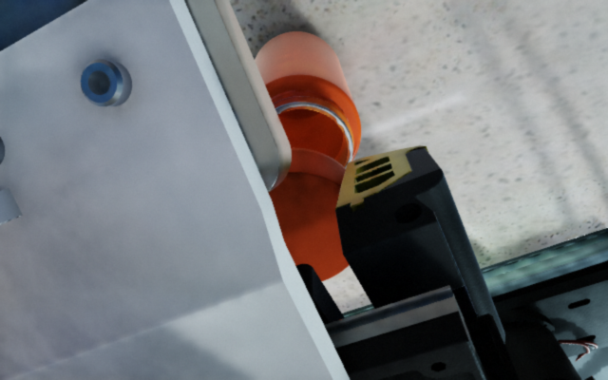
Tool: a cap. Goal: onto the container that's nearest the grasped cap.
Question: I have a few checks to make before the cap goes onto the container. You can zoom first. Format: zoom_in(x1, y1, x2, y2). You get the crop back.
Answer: zoom_in(150, 60, 430, 340)
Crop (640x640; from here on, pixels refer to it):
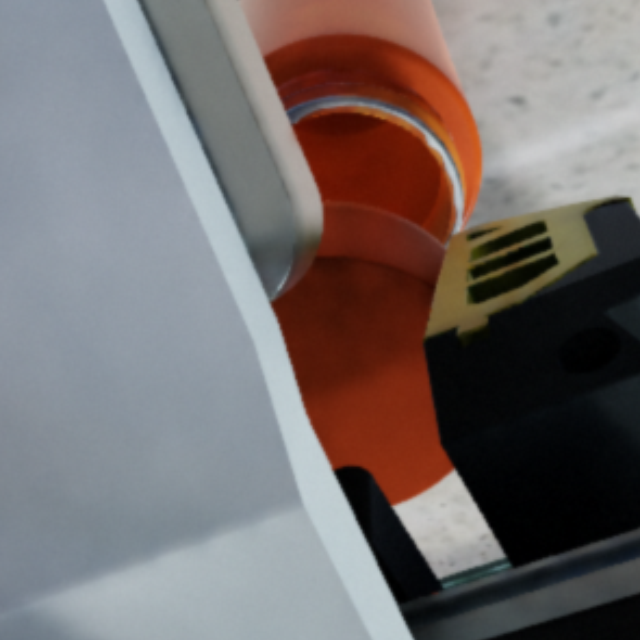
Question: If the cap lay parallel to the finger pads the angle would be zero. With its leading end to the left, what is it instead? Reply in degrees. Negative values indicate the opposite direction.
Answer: 0.6
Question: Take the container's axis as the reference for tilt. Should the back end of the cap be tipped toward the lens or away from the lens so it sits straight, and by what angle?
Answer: Toward the lens, 1.8°
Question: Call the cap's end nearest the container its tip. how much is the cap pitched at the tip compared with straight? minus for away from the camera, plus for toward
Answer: +1.8°
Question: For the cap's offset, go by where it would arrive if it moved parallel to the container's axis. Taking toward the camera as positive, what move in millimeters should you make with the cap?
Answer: 16 mm
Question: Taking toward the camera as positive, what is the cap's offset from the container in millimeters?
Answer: -16 mm
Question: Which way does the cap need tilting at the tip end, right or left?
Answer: Left
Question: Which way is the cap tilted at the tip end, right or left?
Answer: Right
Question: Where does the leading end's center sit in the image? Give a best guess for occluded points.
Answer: (331, 332)
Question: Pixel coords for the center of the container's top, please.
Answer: (345, 213)
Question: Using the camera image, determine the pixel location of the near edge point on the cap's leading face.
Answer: (324, 200)
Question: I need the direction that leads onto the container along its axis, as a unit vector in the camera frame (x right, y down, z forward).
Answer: [-0.03, -0.50, 0.87]
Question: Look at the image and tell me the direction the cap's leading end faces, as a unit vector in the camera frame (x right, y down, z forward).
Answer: [0.00, -0.52, 0.85]
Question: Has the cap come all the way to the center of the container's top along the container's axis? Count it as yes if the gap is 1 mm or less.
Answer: No
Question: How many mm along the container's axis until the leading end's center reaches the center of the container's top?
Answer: 13 mm
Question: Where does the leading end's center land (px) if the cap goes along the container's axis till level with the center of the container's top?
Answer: (330, 295)
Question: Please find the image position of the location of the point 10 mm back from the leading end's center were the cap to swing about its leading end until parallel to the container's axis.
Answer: (331, 364)
